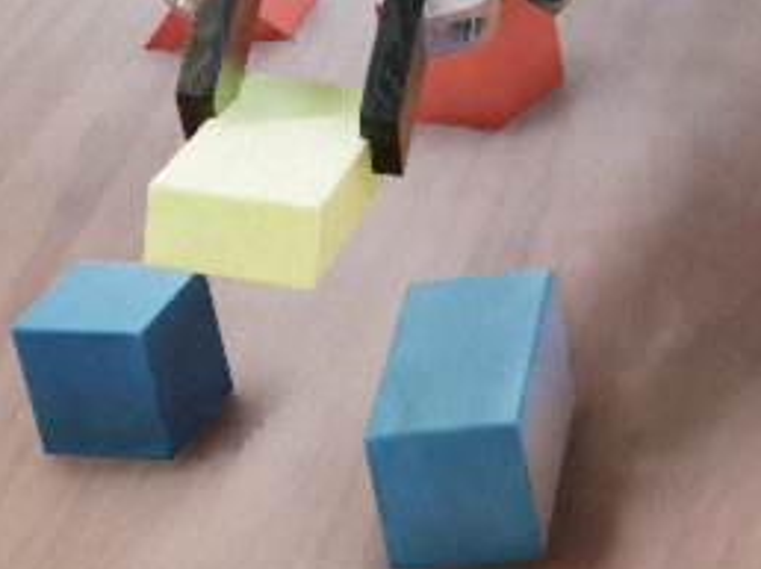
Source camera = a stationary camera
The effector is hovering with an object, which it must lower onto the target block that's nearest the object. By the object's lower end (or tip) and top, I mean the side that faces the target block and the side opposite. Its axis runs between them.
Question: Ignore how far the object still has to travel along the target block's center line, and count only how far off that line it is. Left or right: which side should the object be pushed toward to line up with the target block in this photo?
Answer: right
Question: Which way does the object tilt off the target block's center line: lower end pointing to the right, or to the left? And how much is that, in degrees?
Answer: left, 17.4°
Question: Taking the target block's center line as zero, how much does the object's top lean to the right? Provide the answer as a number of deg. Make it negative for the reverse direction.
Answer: +17.4
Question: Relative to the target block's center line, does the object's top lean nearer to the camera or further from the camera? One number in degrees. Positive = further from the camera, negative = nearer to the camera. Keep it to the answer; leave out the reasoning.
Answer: +9.0
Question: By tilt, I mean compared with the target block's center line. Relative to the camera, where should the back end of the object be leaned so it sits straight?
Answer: Toward the camera
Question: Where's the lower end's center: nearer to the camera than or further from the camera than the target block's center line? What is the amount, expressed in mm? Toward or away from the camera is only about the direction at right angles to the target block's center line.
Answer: nearer, 3 mm
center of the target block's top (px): [460, 348]
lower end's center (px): [276, 213]
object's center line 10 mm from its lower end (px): [281, 159]
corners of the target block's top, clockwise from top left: [407, 280], [556, 265], [518, 423], [358, 437]
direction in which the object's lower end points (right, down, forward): [-0.10, 0.93, 0.35]
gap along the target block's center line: 36 mm
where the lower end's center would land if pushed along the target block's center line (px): [315, 386]
